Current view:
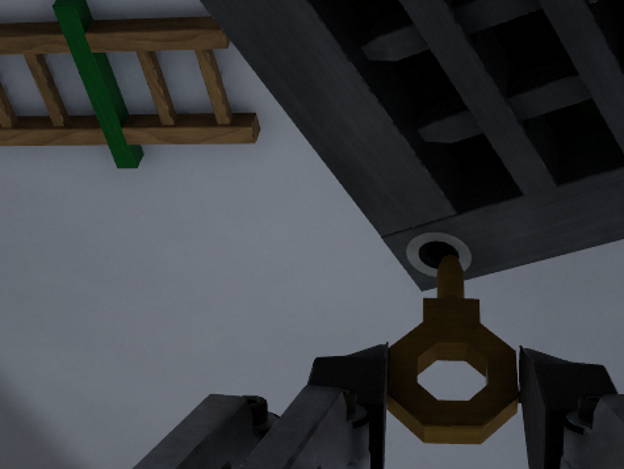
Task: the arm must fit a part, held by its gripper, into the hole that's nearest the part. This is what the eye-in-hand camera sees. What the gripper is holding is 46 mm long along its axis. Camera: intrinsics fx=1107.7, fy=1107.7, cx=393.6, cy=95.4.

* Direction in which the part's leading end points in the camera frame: [0.03, -0.63, 0.77]
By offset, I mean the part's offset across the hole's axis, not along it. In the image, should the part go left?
Yes
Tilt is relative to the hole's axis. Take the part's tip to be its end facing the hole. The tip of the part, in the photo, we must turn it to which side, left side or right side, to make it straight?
right
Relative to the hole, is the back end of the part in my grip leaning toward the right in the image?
Yes
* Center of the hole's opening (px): [438, 255]
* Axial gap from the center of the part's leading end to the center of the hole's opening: 3.4 mm
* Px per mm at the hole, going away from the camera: 3.0
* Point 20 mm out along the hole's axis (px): [427, 324]
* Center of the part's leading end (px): [450, 259]
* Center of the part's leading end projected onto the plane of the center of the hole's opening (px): [451, 248]
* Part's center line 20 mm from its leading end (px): [451, 330]
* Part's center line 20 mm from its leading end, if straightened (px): [439, 330]
